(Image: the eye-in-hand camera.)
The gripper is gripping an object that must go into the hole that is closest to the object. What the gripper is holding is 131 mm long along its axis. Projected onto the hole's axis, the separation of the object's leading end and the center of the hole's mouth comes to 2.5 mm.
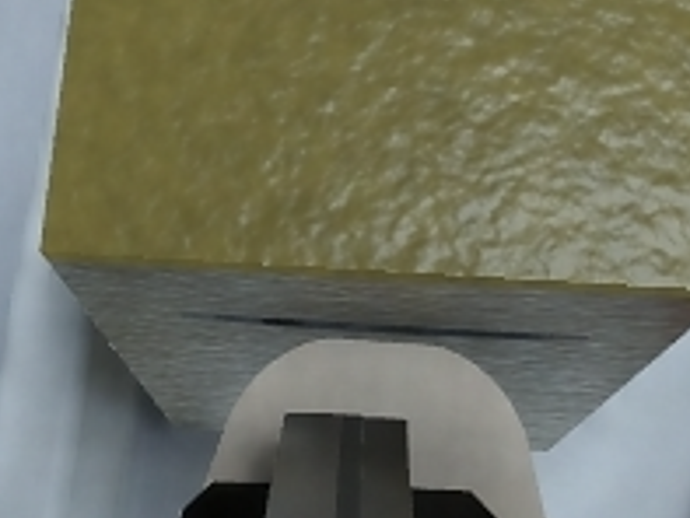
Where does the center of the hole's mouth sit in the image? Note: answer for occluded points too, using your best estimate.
(382, 328)

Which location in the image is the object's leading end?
(382, 343)

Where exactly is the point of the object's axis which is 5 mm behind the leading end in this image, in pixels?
(379, 397)

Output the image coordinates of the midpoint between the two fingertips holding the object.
(345, 514)

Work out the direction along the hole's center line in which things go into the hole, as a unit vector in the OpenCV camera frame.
[0.06, -0.95, 0.32]

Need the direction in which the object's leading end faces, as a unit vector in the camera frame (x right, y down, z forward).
[0.07, -0.94, 0.32]

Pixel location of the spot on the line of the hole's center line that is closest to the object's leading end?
(381, 354)

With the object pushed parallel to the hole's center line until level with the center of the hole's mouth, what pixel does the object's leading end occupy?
(383, 316)

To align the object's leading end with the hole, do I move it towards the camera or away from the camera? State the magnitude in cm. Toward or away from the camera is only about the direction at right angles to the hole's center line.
0.58 cm away

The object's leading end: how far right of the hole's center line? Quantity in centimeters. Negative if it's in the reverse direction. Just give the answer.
0.00

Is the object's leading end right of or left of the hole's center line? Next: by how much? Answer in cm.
0.00 cm

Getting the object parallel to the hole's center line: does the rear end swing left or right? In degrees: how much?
0.7° right

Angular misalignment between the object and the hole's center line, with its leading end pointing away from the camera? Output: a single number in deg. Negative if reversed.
0.5
